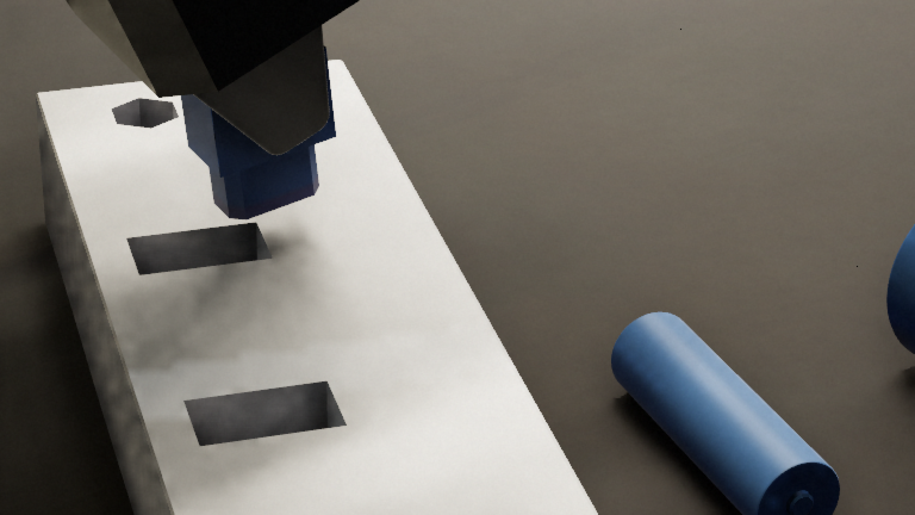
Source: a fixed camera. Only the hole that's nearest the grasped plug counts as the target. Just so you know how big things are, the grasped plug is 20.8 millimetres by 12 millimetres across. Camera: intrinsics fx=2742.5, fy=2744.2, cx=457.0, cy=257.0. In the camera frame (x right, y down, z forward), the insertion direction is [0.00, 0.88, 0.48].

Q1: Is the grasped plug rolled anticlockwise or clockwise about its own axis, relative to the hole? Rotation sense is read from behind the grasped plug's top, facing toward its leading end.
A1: Anticlockwise
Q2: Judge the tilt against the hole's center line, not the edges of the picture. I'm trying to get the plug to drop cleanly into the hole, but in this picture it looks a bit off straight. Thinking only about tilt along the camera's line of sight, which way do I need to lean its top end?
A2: Away from the camera
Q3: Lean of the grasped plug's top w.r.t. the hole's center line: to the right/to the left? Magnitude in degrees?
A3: 5 deg left
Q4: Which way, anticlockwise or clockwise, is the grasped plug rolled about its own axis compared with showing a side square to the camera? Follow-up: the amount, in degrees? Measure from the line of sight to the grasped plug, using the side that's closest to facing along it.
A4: 23 deg anticlockwise
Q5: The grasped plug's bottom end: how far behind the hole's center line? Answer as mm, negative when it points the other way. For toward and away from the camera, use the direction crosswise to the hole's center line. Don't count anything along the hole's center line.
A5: 5.0
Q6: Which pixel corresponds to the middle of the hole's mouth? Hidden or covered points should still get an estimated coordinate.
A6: [198, 248]
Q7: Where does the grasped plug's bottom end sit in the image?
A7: [269, 197]
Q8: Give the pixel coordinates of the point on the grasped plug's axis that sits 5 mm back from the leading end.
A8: [266, 170]
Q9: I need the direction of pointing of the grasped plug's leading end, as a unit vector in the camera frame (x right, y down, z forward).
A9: [0.07, 0.83, 0.55]
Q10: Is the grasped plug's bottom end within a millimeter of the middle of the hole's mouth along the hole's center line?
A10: No
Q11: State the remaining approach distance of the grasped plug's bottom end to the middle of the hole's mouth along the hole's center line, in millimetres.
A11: 6.2 mm
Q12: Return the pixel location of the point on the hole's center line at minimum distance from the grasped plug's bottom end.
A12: [197, 214]
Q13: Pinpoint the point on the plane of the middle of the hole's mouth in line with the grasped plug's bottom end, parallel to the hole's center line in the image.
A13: [270, 230]
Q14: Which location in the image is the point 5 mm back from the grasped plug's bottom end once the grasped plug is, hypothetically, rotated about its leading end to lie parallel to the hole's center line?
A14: [268, 169]
